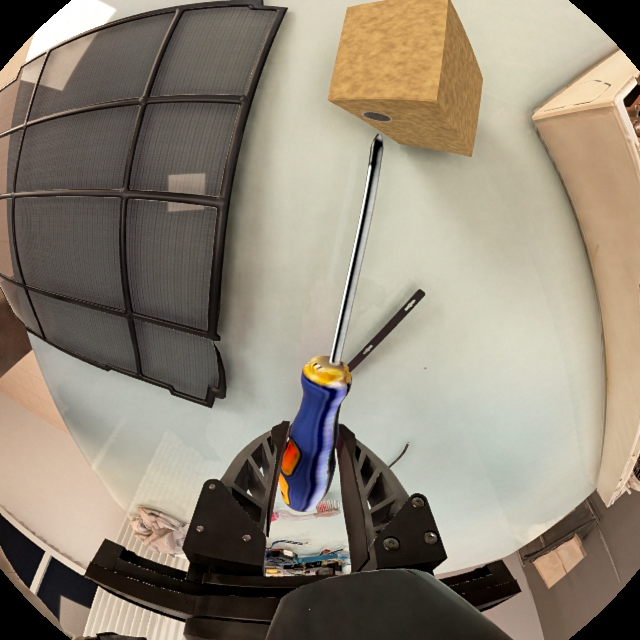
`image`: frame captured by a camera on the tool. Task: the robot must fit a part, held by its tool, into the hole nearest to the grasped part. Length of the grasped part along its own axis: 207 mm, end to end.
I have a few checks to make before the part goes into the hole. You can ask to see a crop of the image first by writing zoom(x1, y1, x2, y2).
zoom(340, 80, 440, 180)
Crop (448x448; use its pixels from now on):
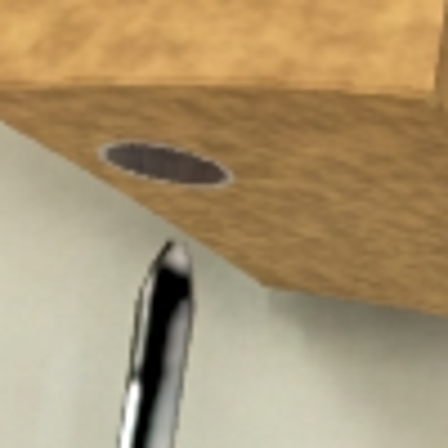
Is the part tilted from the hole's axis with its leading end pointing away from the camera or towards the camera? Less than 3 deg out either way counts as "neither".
away
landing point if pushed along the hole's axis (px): x=190, y=168
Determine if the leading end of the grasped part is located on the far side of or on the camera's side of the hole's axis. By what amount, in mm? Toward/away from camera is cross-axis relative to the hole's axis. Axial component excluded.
0.3 mm to the camera's side
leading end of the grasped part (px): x=176, y=242
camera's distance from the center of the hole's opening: 11.8 cm
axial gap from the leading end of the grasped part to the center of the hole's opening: 7.2 mm
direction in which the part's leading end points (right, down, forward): [0.17, -0.93, -0.33]
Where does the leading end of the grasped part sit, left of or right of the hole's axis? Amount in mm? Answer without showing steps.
2.1 mm right
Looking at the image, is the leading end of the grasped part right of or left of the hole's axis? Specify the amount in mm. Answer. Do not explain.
2.1 mm right
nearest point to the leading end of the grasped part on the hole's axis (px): x=152, y=238
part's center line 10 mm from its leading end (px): x=158, y=344
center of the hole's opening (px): x=166, y=165
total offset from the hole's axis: 2.1 mm
